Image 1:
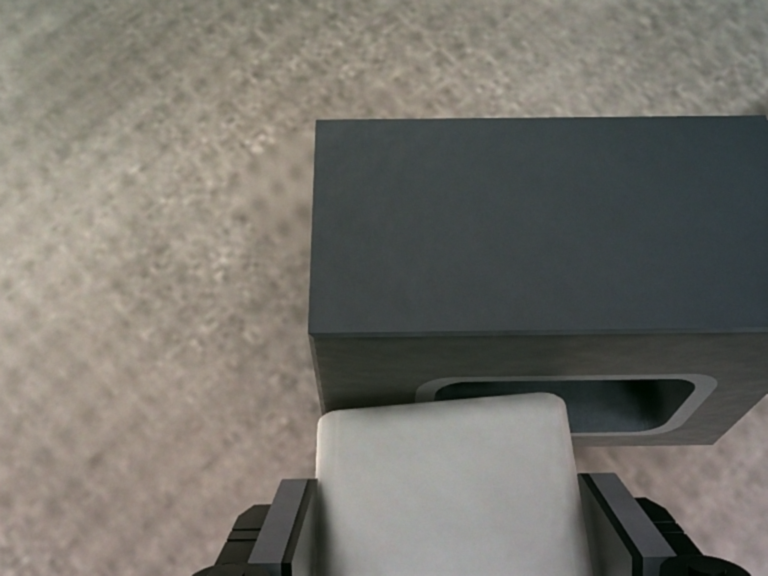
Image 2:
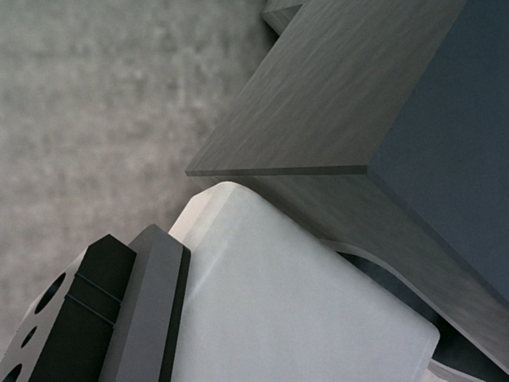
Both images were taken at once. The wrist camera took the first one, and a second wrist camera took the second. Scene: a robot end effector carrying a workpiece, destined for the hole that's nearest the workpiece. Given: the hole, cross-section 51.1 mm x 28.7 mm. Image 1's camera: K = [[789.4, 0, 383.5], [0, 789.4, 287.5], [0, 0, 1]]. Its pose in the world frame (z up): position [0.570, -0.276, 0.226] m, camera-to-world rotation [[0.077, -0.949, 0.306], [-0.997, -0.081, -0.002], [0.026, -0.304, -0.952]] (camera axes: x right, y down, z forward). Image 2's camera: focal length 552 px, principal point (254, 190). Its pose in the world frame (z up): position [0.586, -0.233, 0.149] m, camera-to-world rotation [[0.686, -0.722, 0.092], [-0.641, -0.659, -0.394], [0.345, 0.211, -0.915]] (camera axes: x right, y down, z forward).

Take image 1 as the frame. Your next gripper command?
Tilt the workpiece's back end 5 degrees away from the camera, pivoting on its leading end. Roll it 10 degrees clockwise, as seen from its back end. Shift the workpiece 23.6 mm right and 1.0 mm toward the camera. Then guide it straight in.

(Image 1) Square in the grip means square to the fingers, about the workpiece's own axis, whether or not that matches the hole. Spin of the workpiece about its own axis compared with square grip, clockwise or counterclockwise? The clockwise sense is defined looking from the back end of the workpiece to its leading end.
Counterclockwise
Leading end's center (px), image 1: (443, 429)
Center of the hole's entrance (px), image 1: (556, 408)
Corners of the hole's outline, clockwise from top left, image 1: (436, 382), (704, 378), (659, 431), (428, 435)
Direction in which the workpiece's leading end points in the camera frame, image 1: [-0.01, -0.81, 0.58]
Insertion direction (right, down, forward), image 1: [-0.02, -0.86, 0.51]
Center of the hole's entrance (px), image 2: (409, 319)
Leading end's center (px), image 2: (312, 263)
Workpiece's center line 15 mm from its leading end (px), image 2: (274, 333)
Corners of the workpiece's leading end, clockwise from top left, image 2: (186, 197), (233, 173), (455, 338), (367, 327)
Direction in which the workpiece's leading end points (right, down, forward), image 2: [0.50, -0.80, 0.34]
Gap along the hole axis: 2.4 mm
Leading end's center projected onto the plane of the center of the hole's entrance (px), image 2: (318, 253)
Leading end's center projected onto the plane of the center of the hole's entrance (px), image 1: (442, 419)

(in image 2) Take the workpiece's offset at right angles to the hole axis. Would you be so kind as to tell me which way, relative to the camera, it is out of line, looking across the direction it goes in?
Toward the camera

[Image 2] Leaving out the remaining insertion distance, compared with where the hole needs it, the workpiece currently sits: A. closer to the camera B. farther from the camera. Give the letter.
A
